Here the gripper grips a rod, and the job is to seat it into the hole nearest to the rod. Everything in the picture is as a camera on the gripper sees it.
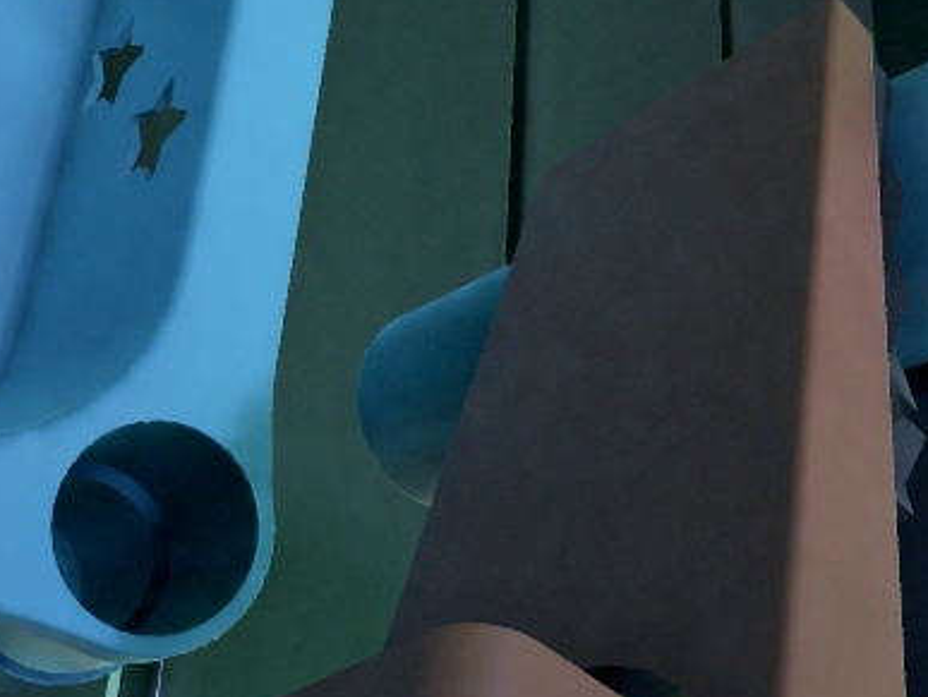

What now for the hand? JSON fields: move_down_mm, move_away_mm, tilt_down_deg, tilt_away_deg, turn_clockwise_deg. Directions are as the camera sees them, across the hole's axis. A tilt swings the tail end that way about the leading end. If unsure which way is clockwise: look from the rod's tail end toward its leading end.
{"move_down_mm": 0.5, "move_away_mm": -12.7, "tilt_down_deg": 0, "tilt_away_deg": -6, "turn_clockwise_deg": 0}
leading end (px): [430, 413]
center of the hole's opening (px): [161, 525]
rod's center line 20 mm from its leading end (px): [596, 347]
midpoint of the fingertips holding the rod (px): [820, 240]
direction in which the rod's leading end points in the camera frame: [-0.78, 0.35, 0.52]
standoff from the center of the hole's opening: 25.7 mm
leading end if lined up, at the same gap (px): [313, 466]
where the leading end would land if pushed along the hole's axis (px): [276, 474]
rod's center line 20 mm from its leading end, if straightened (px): [579, 354]
